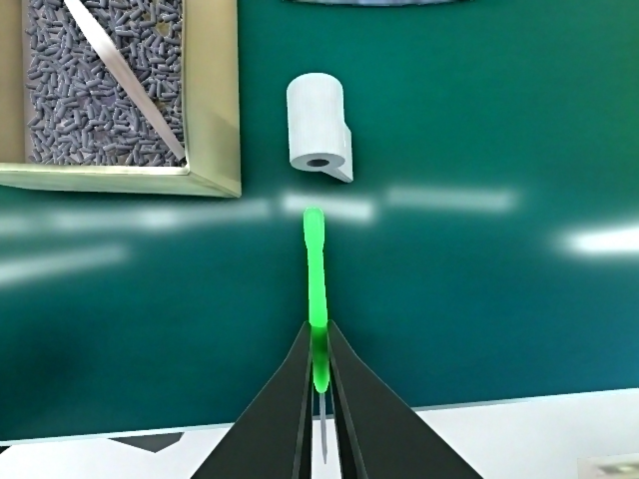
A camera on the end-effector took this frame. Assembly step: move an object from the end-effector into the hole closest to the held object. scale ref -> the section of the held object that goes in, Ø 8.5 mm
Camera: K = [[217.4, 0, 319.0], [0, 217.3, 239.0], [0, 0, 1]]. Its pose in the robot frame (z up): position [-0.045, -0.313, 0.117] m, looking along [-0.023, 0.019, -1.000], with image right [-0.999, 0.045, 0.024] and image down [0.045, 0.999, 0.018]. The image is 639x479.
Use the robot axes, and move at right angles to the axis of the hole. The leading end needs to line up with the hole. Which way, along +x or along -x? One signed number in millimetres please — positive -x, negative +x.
+3
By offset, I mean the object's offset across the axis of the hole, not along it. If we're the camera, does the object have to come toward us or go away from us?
toward us
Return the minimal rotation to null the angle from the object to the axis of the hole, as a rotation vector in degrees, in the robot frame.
[8, 0, 0]
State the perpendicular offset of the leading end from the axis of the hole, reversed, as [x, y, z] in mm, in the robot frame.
[-2.8, 0.0, 3.5]
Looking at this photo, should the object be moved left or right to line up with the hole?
It should be moved right.
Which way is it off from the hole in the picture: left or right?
Left
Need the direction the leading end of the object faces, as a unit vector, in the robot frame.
[0.00, -0.99, 0.14]
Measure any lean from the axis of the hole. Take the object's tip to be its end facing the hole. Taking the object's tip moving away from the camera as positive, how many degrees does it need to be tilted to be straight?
7.9°
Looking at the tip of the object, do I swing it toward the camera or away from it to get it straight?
Away
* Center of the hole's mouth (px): [317, 163]
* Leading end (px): [313, 207]
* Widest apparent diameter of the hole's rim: 23 px
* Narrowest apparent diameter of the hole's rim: 8 px
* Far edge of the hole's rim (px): [317, 166]
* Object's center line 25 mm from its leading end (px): [315, 264]
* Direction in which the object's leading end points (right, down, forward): [-0.04, -0.99, -0.16]
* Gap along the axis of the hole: 18 mm
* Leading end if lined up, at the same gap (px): [319, 206]
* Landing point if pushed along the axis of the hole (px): [311, 166]
